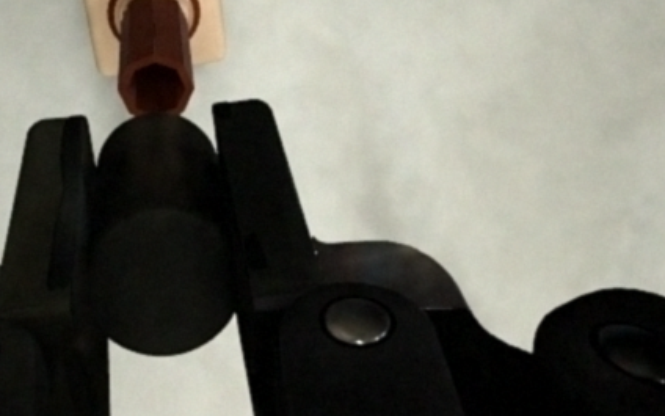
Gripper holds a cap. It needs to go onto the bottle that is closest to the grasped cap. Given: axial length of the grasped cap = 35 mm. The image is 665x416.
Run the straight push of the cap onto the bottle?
Not yet. Swing the cap's tail end 13° to the far side, pivoting on its leading end. Move the cap 2.4 mm to the far side. Then slide it straight on.

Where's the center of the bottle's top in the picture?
[156, 89]

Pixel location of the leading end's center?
[157, 170]

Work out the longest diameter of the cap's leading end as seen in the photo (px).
123

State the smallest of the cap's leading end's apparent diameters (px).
116

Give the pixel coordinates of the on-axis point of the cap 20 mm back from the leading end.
[160, 227]

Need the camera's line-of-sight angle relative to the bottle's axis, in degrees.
27

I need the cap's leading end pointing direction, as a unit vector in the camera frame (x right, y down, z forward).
[-0.03, -0.18, 0.98]

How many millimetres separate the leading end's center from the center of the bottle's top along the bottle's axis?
29.1 mm

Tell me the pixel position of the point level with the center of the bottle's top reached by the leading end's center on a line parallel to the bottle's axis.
[155, 76]

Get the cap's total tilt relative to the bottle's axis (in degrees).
13
